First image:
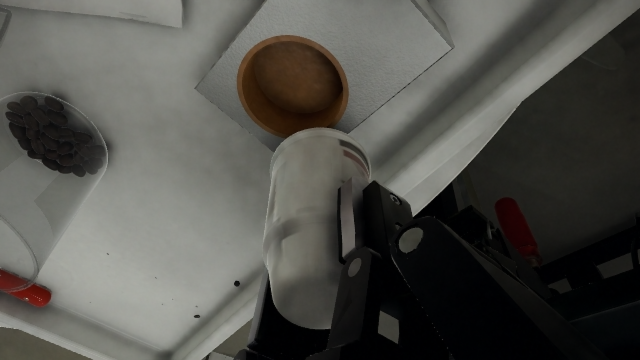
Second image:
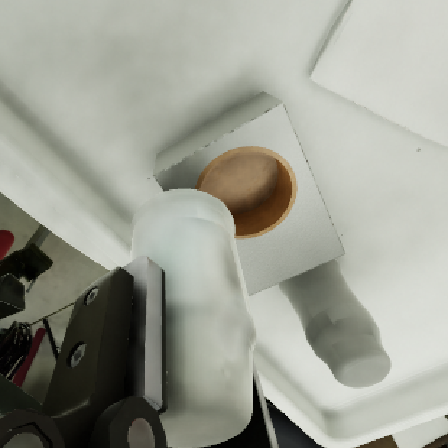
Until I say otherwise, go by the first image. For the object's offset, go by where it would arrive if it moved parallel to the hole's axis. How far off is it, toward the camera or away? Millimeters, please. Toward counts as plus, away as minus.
-23 mm

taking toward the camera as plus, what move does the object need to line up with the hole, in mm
+23 mm

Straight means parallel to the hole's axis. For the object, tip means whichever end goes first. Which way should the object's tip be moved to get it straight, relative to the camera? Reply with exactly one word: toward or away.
toward

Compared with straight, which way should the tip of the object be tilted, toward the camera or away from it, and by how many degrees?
Toward the camera, 5°

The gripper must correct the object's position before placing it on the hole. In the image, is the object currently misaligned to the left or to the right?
To the right

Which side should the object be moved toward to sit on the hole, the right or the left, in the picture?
left

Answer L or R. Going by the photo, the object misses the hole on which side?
R

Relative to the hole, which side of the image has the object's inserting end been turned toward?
Left

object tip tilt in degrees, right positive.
-6

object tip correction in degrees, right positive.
6
